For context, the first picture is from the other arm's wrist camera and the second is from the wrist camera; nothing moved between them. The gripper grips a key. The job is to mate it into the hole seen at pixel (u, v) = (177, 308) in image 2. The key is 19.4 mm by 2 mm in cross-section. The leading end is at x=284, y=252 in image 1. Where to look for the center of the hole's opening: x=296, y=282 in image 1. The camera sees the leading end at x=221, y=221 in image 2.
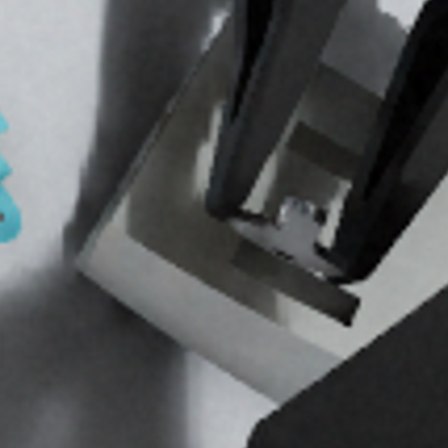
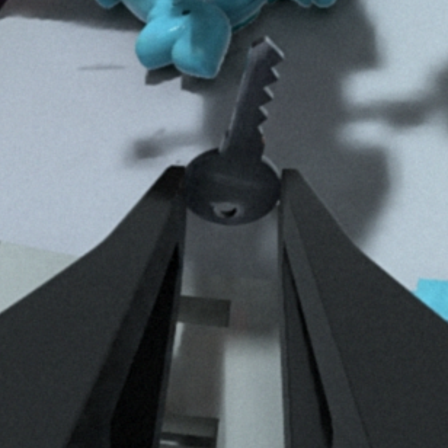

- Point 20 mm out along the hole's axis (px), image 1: x=326, y=252
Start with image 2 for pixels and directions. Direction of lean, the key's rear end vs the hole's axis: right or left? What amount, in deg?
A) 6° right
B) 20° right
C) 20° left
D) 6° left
A
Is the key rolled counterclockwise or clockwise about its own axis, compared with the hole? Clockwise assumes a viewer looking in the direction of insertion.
Counterclockwise
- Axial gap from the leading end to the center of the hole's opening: 29.1 mm
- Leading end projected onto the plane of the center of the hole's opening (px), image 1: x=244, y=296
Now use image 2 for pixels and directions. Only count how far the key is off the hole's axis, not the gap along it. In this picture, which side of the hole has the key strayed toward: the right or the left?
It has strayed toward the right.
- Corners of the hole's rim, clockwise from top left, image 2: x=128, y=287, x=231, y=300, x=228, y=327, x=122, y=314
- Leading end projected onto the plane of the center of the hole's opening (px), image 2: x=213, y=281
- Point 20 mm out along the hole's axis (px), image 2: x=178, y=272
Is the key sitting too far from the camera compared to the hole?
Yes
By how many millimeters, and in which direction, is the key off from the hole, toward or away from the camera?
8.0 mm away from the camera
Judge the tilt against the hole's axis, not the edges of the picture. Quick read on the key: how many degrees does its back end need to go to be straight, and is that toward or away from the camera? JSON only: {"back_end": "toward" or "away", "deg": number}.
{"back_end": "toward", "deg": 14}
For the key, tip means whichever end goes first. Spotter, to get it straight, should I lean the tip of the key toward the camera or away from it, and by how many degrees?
Away from the camera, 14°
